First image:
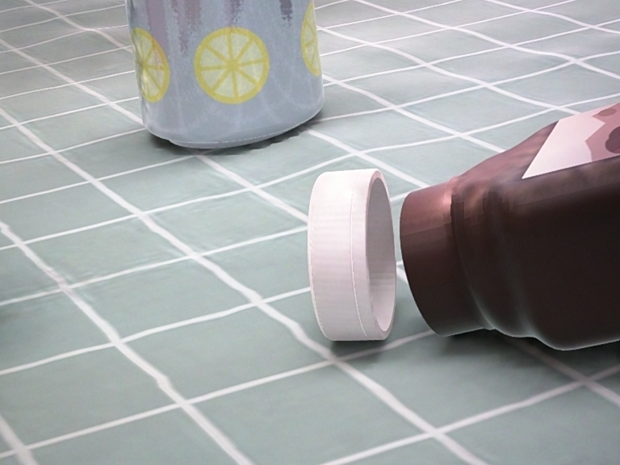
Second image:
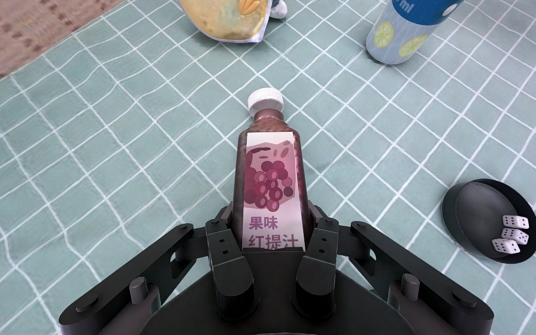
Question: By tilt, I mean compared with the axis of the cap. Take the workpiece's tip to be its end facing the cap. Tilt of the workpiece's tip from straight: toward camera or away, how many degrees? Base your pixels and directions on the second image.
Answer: Away, 14.7°
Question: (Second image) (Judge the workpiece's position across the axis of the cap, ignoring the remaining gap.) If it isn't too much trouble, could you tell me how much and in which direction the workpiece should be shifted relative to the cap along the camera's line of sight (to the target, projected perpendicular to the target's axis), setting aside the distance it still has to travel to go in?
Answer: 3.0 mm toward the camera
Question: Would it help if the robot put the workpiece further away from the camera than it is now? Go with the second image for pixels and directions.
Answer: No
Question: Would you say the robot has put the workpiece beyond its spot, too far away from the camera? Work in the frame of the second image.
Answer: Yes
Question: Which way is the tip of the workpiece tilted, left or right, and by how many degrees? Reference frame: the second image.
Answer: Right, 6.5 degrees
